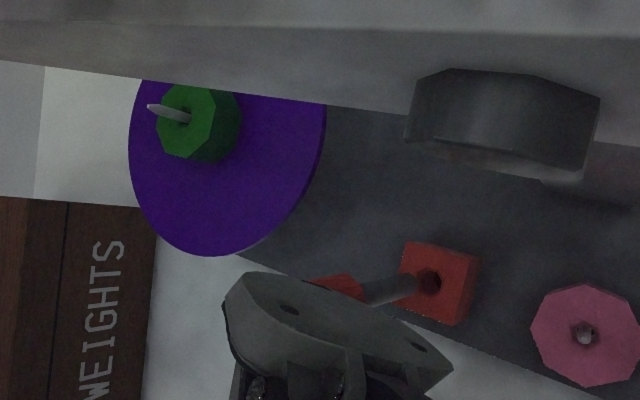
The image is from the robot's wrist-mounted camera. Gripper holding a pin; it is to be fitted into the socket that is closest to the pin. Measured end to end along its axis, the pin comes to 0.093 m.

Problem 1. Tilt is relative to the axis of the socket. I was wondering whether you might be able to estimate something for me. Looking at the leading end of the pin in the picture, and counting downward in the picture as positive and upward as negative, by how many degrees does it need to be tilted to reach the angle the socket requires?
+2°

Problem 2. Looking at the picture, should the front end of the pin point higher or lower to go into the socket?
lower

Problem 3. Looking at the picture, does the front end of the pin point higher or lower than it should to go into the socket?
higher

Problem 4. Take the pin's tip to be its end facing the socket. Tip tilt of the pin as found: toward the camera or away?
As found, the tip is tilted 12° toward the camera.

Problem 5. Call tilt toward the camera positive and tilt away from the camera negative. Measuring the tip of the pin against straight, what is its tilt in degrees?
+12°

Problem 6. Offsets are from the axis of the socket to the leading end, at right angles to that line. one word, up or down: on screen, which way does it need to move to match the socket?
down

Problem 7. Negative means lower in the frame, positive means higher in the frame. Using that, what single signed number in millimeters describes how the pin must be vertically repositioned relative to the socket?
-2 mm

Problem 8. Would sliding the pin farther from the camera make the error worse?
Yes

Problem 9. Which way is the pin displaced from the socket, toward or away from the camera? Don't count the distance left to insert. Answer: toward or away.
away
